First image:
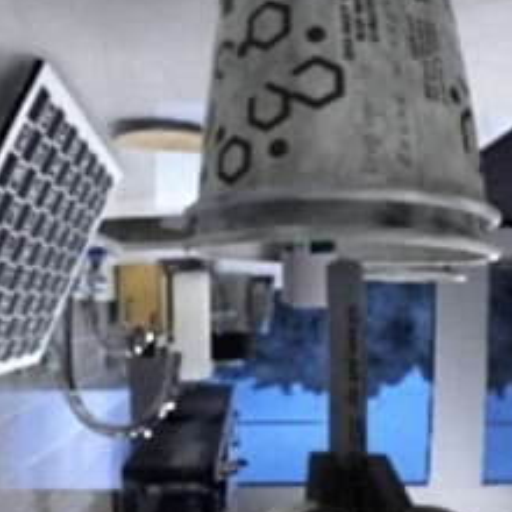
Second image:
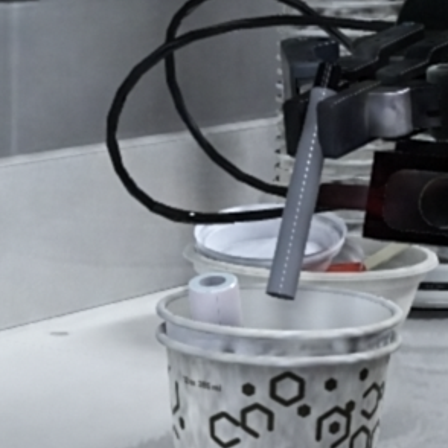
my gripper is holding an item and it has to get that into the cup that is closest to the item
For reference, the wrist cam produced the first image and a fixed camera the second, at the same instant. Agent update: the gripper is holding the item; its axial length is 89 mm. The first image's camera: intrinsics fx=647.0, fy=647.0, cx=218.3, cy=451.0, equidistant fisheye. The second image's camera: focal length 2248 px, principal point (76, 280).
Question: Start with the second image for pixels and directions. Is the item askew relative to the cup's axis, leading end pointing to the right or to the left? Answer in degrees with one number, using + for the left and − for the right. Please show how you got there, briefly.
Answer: Leading end at (280, 296)
50 mm back along its center line: (308, 165)
If it were straight, that would be at (285, 159)
The difference has a component of 23.9 px to the right
At about 2.76 px/mm, that's 23.9 / 2.76 = 8.7 mm
Its back end leans asin(8.7 / 50) = 10° that way, so its leading end points to the left
So: 10
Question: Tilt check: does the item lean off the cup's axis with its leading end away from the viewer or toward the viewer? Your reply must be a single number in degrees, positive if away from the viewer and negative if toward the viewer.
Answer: -21
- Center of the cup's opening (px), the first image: (342, 253)
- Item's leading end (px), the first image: (344, 268)
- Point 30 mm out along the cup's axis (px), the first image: (342, 357)
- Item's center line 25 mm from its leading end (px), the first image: (346, 350)
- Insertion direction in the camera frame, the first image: [-0.01, -0.98, -0.22]
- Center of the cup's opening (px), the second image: (278, 307)
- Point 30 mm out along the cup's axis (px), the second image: (281, 226)
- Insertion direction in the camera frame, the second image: [-0.02, 0.98, 0.18]
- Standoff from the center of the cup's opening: 4.3 mm
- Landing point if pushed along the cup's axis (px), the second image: (279, 307)
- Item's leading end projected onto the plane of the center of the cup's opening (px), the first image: (344, 253)
